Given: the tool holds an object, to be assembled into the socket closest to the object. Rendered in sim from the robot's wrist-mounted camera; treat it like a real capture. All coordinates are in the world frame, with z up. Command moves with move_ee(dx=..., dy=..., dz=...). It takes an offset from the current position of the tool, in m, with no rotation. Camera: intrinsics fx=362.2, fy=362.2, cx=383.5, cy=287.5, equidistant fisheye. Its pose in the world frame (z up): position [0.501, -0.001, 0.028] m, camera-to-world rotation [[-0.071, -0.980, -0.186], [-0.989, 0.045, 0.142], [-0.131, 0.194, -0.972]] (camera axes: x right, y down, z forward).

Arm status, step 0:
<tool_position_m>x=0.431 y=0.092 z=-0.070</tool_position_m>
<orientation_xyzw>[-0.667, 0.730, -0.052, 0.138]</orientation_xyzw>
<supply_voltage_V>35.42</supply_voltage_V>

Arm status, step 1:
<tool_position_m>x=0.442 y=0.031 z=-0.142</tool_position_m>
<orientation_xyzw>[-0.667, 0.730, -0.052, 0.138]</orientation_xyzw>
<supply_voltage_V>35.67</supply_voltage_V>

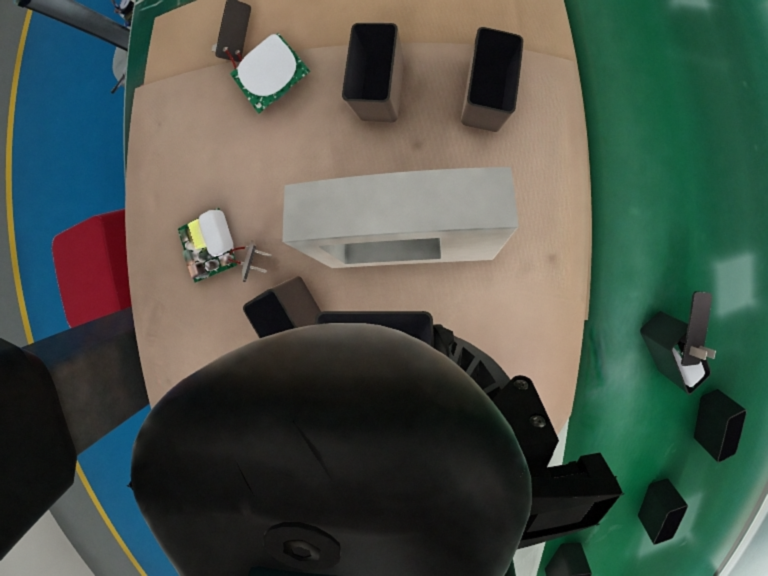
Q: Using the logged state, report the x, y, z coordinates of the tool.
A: x=0.442 y=0.031 z=-0.142
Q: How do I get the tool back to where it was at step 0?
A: move_ee(dx=-0.011, dy=0.061, dz=0.072)
